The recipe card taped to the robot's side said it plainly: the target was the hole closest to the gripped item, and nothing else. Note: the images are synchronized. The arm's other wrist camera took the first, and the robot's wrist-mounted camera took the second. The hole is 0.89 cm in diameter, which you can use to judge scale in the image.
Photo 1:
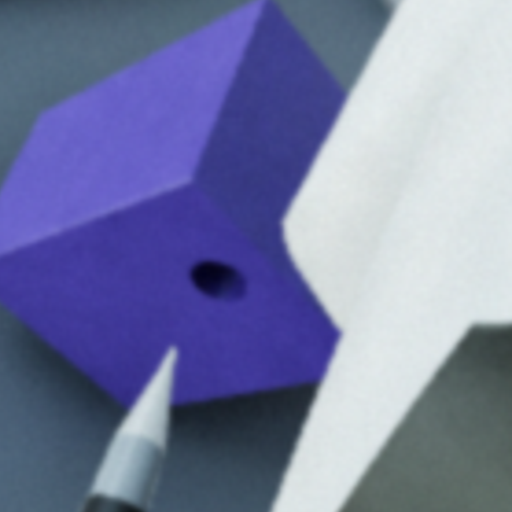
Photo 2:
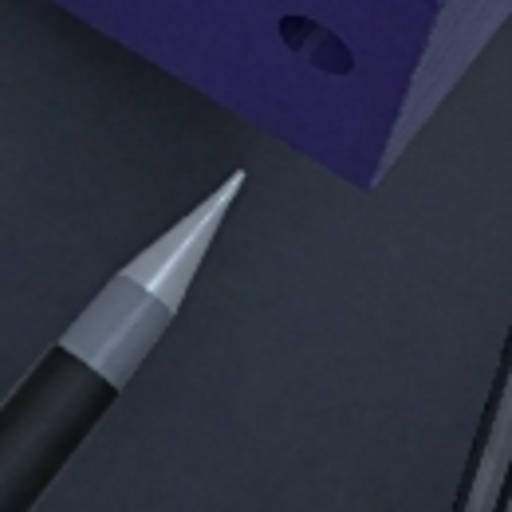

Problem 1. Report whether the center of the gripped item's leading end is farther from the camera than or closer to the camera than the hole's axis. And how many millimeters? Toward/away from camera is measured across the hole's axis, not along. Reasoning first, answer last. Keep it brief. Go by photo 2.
Photo 2: leading end at (242, 173), hole at (315, 45)
Photo 1: leading end at (174, 349), hole at (219, 281)
Let g be the gap along the axis, d the offset away from photo 2's camera, and s the offset to the right in photo 2
s ≈ 2.0 mm
In photo 2 it looks 12.9 mm out along the axis: 0.91 g + 0.42 d = 12.9
In photo 1 it looks -2.5 mm across the axis (right is positive): 0.64 d + 0.77 s = -2.5
Solving: g = 17.1 mm, d = -6.3 mm
Answer: 6.3 mm closer
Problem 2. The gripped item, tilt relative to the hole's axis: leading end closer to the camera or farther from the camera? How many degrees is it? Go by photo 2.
2° closer
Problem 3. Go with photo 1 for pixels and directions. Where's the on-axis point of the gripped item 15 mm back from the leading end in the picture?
(138, 446)
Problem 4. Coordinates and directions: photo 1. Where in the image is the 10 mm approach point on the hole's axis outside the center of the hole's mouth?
(199, 336)
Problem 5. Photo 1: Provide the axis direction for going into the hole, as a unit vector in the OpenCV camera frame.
[0.34, -0.81, 0.47]
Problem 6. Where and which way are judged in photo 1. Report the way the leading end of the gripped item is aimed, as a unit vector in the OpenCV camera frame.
[0.33, -0.83, 0.44]
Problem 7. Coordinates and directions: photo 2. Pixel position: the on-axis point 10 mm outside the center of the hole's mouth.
(255, 122)
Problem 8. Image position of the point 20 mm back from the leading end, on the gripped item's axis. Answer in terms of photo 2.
(111, 336)
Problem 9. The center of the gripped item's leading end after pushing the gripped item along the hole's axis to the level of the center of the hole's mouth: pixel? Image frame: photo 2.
(351, 33)
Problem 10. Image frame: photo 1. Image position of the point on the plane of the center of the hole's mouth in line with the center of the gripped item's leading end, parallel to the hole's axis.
(211, 251)
